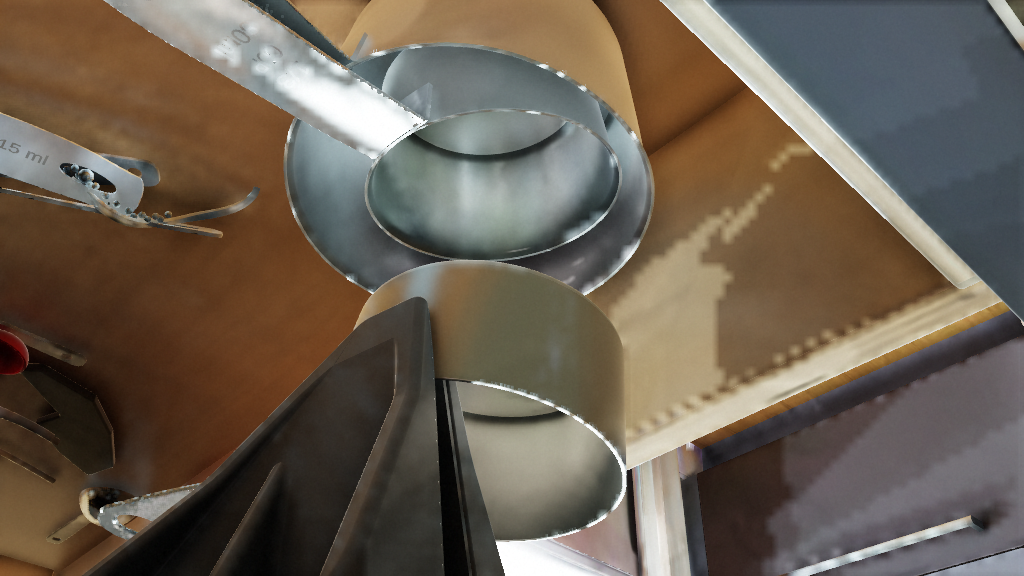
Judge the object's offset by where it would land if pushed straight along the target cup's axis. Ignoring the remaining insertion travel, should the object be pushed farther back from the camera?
No.

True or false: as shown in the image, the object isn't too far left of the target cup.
True

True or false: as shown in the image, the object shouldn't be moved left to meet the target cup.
False

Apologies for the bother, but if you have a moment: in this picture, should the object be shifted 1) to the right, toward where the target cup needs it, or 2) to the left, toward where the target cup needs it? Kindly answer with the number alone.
2

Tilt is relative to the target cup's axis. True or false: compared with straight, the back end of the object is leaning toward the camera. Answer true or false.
true

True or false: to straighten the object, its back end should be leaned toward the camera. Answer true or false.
false

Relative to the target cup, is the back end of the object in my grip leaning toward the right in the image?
No
